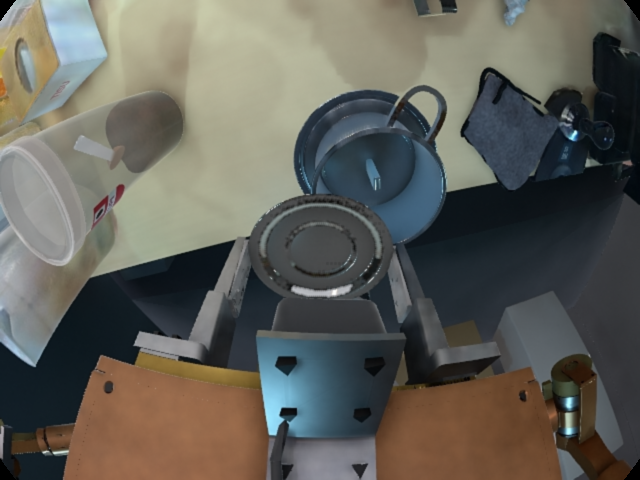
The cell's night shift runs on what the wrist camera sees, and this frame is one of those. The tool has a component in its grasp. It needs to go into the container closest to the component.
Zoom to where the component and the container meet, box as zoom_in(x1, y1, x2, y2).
zoom_in(150, 20, 470, 340)
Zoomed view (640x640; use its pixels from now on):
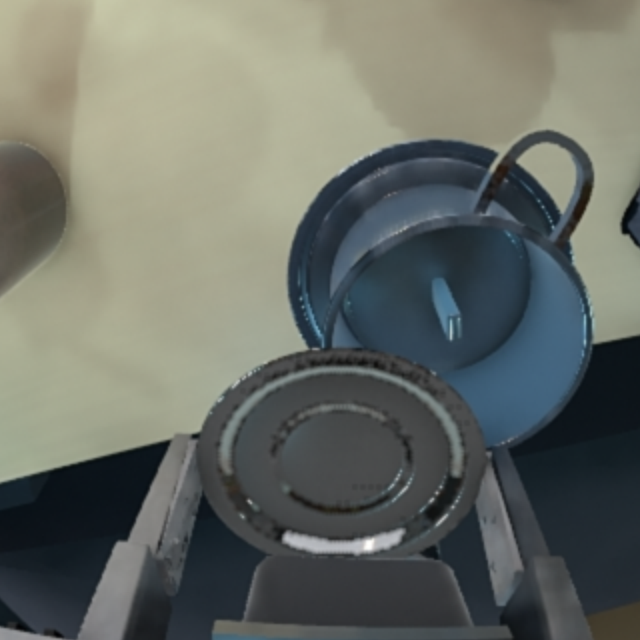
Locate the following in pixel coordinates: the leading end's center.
[341, 459]
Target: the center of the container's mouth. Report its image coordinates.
[462, 352]
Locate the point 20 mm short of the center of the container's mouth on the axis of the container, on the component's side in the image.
[479, 396]
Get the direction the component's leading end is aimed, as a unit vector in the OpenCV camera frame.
[0.01, -0.61, 0.79]
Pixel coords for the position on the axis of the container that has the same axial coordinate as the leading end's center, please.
[468, 367]
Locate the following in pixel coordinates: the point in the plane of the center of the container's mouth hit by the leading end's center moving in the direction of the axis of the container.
[341, 442]
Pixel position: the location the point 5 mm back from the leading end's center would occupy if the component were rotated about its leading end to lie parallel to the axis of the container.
[341, 472]
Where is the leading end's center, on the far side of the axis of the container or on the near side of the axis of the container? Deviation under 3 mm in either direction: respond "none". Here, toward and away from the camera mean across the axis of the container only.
far side
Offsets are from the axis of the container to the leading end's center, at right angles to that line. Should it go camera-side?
Yes.
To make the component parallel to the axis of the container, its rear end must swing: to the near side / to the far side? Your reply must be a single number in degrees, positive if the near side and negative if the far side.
0
